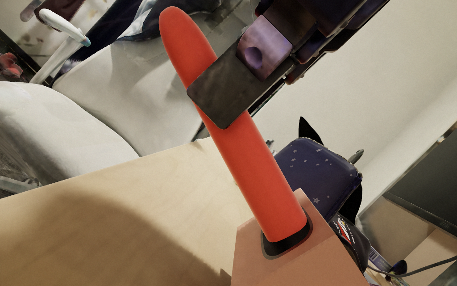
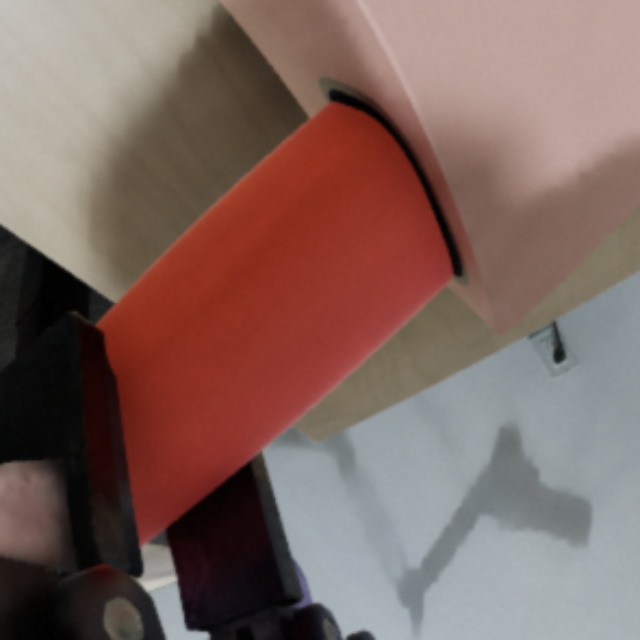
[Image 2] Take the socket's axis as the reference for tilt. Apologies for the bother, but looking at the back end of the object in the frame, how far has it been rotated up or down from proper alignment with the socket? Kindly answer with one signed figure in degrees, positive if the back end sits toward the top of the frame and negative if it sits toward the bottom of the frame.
-2°
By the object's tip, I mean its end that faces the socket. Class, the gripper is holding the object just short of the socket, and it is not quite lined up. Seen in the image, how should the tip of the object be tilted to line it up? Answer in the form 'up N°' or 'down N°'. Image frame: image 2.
down 2°
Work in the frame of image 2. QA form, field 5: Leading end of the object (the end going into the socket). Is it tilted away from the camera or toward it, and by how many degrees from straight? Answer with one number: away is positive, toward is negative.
5°
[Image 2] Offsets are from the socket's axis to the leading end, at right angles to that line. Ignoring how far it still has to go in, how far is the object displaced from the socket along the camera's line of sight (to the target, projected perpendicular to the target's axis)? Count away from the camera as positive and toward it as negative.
-2 mm
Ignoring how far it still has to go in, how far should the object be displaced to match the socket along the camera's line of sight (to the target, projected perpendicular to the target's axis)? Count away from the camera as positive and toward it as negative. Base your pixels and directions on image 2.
+2 mm
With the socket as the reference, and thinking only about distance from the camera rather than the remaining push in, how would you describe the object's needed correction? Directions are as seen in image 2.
Further from the camera
